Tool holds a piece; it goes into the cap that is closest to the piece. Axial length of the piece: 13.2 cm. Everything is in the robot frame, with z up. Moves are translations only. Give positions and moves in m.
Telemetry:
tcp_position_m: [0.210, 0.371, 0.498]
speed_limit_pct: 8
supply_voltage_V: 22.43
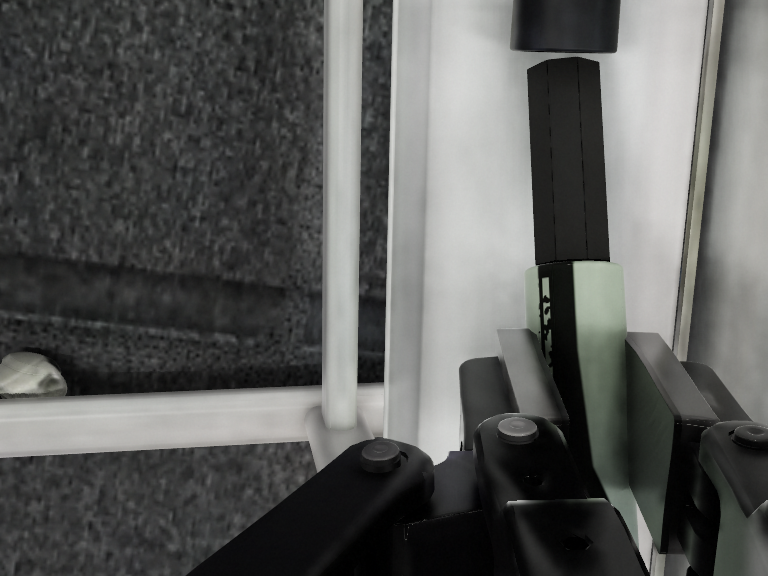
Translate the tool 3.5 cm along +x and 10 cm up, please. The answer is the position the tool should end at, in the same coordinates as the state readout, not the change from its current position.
[0.245, 0.371, 0.598]

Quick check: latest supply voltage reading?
22.43 V
